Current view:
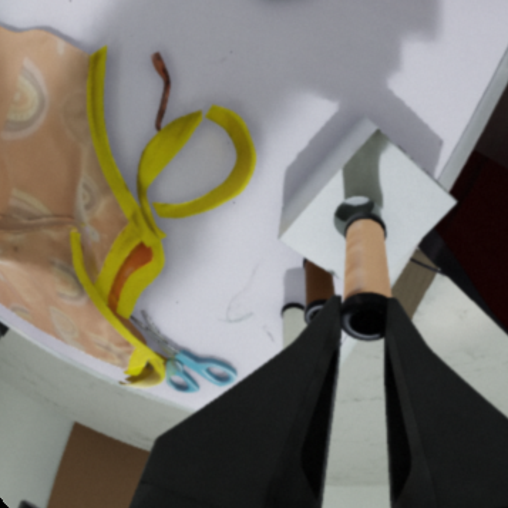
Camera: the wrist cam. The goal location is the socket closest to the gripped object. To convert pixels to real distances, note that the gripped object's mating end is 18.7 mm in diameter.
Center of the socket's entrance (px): [357, 218]
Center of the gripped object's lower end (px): [365, 229]
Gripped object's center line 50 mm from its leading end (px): [363, 307]
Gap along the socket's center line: 11.5 mm
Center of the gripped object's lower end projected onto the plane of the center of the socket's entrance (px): [361, 218]
